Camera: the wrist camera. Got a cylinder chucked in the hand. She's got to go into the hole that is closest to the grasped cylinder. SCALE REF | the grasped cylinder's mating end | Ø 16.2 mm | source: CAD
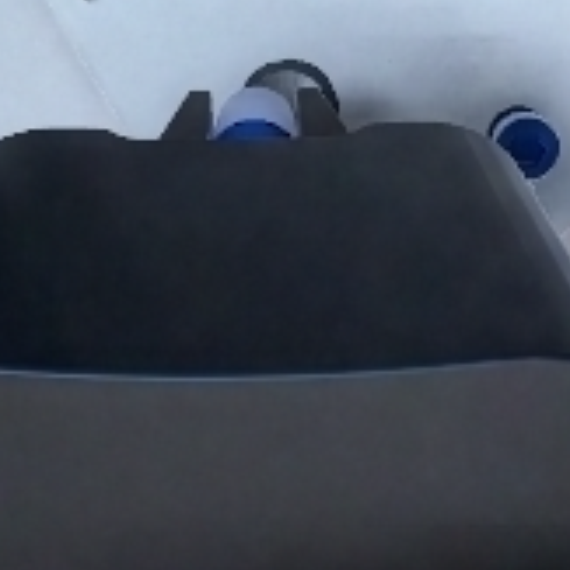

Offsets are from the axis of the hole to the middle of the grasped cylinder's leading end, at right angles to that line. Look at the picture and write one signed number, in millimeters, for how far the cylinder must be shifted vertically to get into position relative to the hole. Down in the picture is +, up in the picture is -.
-2.5 mm
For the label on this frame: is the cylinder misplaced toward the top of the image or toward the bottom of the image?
Bottom
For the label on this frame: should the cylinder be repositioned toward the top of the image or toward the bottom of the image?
Top
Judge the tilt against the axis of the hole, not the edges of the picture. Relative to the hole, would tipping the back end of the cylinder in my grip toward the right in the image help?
No
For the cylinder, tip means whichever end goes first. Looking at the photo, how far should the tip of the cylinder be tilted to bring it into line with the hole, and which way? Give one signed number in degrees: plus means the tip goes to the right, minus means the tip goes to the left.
8°
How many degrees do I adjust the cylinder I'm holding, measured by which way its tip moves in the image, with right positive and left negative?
8°
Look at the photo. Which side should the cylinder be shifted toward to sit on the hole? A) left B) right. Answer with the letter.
B
